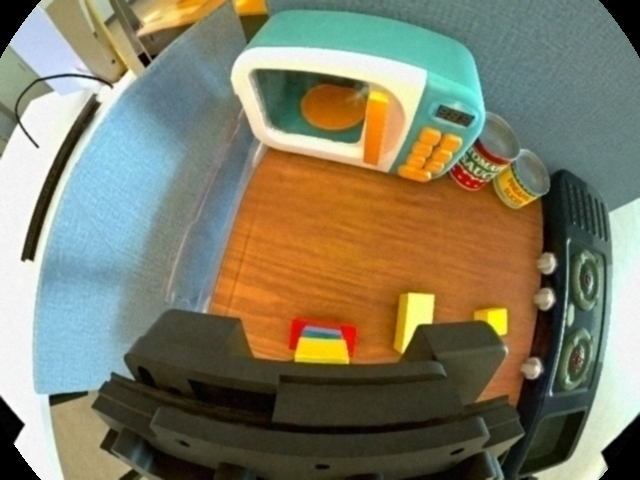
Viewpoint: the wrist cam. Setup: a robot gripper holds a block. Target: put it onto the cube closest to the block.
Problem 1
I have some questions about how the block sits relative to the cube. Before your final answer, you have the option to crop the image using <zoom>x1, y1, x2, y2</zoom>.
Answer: <zoom>270, 290, 370, 390</zoom>
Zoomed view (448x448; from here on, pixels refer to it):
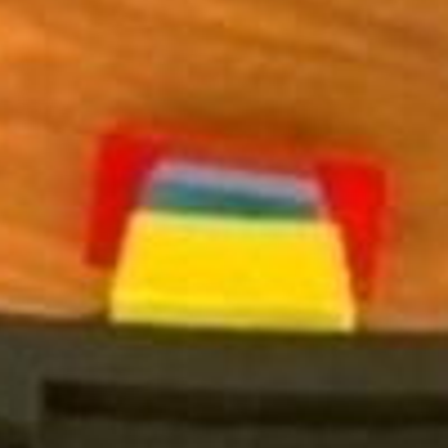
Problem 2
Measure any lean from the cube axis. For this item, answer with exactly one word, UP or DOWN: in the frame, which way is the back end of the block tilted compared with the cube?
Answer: DOWN
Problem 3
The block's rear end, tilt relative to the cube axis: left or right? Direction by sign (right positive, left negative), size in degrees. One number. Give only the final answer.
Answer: 0
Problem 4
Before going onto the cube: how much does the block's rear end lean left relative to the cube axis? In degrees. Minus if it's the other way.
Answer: 0
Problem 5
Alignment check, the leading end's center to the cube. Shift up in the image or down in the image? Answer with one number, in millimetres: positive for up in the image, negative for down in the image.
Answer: 1.8
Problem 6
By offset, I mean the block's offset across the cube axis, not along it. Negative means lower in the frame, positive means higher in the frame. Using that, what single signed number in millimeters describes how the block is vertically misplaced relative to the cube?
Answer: -1.8 mm
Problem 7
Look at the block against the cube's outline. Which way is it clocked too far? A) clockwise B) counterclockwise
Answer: B
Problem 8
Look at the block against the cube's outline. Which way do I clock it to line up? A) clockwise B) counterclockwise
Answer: A
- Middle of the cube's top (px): (222, 279)
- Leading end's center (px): (227, 303)
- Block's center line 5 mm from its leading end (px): (227, 317)
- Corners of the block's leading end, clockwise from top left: (128, 209), (338, 221), (321, 388), (121, 376)
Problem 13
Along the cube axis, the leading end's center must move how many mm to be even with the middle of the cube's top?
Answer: Unclear from nearly end-on: roughly 1 to 20 mm. A look from the side would help.
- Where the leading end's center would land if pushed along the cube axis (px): (228, 290)
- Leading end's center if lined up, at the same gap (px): (221, 292)
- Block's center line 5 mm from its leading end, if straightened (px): (226, 311)
